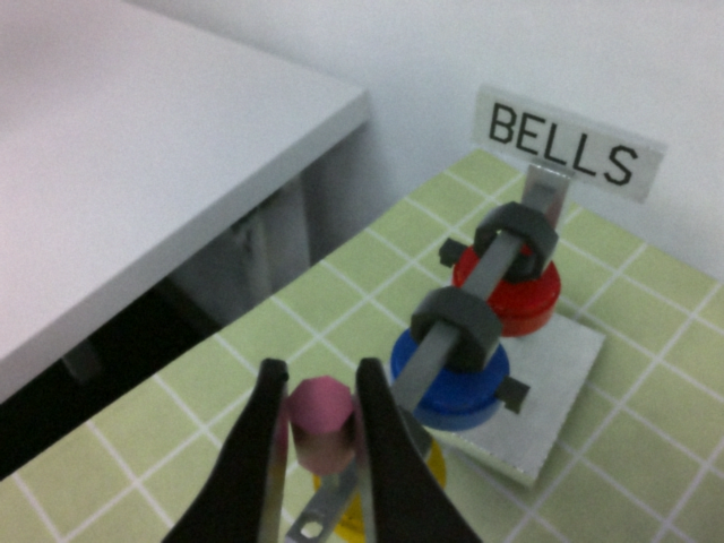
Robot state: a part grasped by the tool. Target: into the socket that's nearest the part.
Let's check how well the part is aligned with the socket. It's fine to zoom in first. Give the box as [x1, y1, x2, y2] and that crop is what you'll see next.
[260, 393, 410, 543]
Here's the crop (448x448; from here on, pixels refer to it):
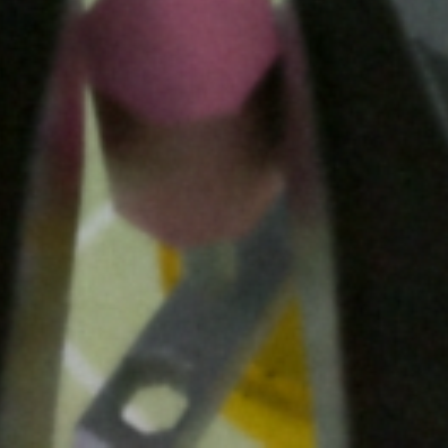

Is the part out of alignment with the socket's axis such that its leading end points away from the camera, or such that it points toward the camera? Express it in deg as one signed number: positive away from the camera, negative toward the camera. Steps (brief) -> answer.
If it were straight, the part would be seen about 24° from end-on
It's seen about 24° from end-on
Its top leans 24 - 24 = 0°
=> 0

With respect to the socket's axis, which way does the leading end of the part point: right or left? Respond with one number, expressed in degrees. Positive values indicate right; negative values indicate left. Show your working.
Leading end at (210, 291)
30 mm back along its center line: (193, 142)
If it were straight, that would be at (196, 143)
The difference has a component of 2.9 px left
At about 11.94 px/mm, that's 2.9 / 11.94 = 0.2 mm
Its top leans asin(0.2 / 30) = 0° that way
=> 0

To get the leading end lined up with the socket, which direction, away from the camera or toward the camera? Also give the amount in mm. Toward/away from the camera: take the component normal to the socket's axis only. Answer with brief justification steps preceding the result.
Leading end at (210, 291), socket at (152, 394)
Gap along the axis ≈ 1.9 mm
Pushed straight in, it lands at (211, 299)
Its miss has a component of 84.0 px away from the camera
Scale that way ≈ 10.28 px/mm
Offset = 84.0 / 10.28 = 8.2 mm
=> Toward, 8.2 mm

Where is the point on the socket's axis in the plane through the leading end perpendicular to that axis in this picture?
(151, 386)
